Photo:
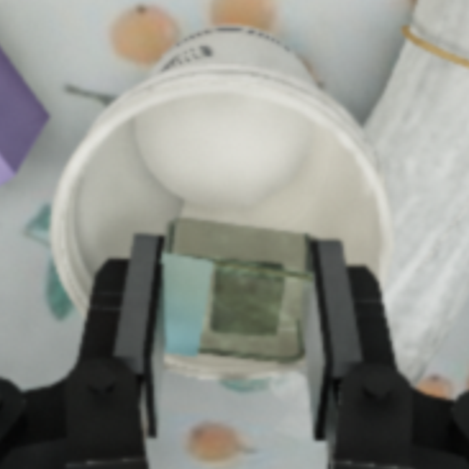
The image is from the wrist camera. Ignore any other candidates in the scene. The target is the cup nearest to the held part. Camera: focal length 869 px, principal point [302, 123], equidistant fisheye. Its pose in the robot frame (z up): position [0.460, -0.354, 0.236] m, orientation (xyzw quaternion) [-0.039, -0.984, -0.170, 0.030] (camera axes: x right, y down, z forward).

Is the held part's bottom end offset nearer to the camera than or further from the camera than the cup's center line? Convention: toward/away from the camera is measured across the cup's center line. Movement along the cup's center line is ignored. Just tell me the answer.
Further
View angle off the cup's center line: 28°
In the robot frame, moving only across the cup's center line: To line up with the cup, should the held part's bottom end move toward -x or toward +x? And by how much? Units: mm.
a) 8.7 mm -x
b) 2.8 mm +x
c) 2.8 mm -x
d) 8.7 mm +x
b
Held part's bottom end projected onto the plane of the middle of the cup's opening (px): [237, 261]
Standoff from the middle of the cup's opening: 4.4 mm
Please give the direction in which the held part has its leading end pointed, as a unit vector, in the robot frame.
[-0.03, -0.16, -0.99]
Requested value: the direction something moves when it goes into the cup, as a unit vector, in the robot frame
[0.00, 0.00, -1.00]
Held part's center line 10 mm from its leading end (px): [237, 301]
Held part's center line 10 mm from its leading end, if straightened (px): [238, 294]
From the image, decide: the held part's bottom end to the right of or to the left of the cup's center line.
Right
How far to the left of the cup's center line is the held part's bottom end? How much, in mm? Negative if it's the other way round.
-3.2
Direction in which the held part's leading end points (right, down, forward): [-0.05, -0.49, 0.87]
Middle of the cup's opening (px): [223, 247]
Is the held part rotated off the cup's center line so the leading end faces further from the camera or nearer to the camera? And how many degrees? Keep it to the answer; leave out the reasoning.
10° nearer
